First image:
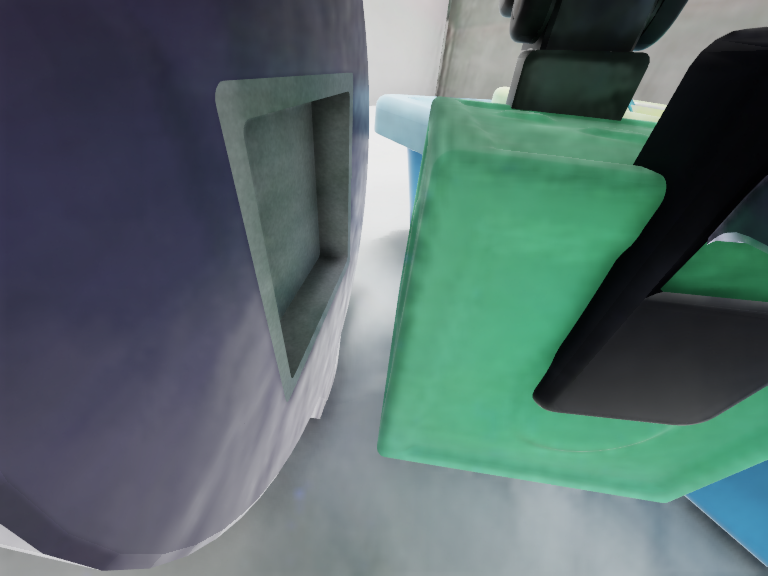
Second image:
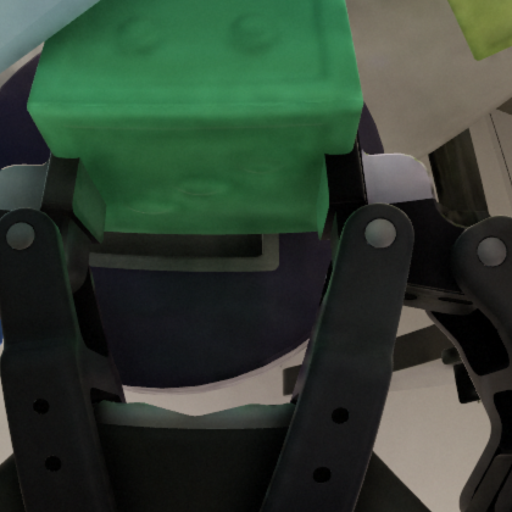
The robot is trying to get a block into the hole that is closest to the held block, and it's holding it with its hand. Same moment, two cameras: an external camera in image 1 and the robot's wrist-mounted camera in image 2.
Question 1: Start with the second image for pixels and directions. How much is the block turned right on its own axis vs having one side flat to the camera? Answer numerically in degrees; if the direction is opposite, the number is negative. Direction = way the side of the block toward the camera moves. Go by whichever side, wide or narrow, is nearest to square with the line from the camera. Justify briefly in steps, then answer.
Across its leading end, its midline runs from (112, 138) to (324, 135)
Square to the camera, that would run from (111, 147) to (322, 125)
So it's rolled about 6° left
Answer: -6
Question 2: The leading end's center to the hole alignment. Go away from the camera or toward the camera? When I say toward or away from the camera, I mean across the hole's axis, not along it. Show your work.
The second image: leading end at (217, 139), hole at (164, 167)
The first image: leading end at (405, 262), hole at (322, 227)
Let g be the gap along the axis, d the offset away from the second image's camera, and s the offset to the right in the second image
s ≈ 15.3 mm
In the second image it looks 3.9 mm out along the axis: 0.48 g + 0.88 d - 0.08 s = 3.9
In the first image it looks 17.2 mm out along the axis: 0.96 g + 0.18 d - 0.23 s = 17.2
Solving: g = 22.8 mm, d = -6.6 mm
Answer: Away
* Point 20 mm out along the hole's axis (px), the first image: (397, 238)
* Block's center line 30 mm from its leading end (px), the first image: (552, 285)
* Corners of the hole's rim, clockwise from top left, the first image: (240, 120), (349, 91), (347, 259), (291, 381)
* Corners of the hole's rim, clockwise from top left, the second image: (85, 89), (259, 88), (263, 257), (54, 249)
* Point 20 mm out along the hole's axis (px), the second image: (156, 132)
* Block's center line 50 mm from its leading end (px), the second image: (203, 3)
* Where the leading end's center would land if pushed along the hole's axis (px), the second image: (220, 178)
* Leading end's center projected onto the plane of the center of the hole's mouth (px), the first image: (297, 245)
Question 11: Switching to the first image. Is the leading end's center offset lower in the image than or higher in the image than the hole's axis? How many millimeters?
Lower, 5.1 mm
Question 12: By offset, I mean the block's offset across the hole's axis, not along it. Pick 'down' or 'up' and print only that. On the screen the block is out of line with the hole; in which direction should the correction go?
up
